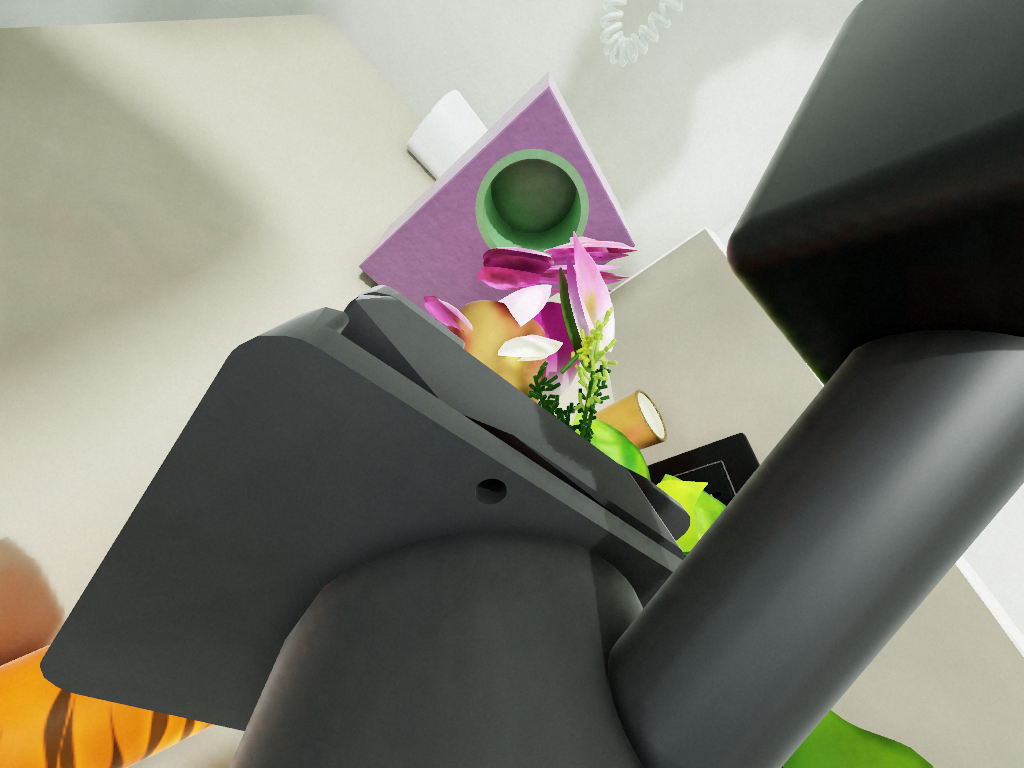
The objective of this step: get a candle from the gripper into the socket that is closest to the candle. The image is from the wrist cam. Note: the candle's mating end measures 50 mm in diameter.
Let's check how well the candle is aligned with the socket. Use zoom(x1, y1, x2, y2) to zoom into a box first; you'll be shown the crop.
zoom(360, 100, 680, 420)
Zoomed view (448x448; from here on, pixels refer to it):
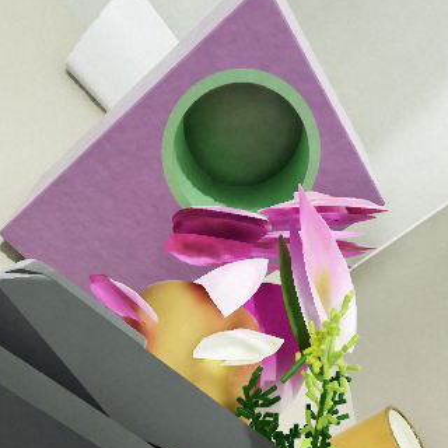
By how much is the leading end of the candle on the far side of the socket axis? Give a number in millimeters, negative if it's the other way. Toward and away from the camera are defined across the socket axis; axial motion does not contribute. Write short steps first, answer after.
Leading end at (200, 333), socket at (240, 160)
Gap along the axis ≈ 66.5 mm
Pushed straight in, it lands at (214, 233)
Its miss has a component of 75.1 px away from the camera
Scale that way ≈ 2.5 px/mm
Offset = 75.1 / 2.5 = 30.0 mm
Final answer: +30.0
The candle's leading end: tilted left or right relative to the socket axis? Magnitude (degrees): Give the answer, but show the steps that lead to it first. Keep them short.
Leading end at (200, 333)
10 mm back along its center line: (189, 356)
If it were straight, that would be at (197, 354)
The difference has a component of 7.8 px left
At about 3.23 px/mm, that's 7.8 / 3.23 = 2.4 mm
Its back end leans asin(2.4 / 10) = 14° that way, so its leading end points right
Final answer: 14° right
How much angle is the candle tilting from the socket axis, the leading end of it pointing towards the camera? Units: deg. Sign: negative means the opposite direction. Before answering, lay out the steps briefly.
Leading end at (200, 333)
10 mm back along its center line: (189, 356)
If it were straight, that would be at (197, 354)
The difference has a component of 4.6 px away from the camera
At about 2.43 px/mm, that's 4.6 / 2.43 = 1.9 mm
Its back end leans asin(1.9 / 10) = 11° that way, so its leading end points towards the camera
Final answer: +11
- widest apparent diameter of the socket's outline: 144 px
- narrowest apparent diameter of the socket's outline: 136 px
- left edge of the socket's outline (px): (172, 152)
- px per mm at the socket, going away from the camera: 2.8
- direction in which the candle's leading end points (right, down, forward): [0.32, -0.78, 0.53]
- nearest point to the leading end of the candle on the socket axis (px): (232, 252)
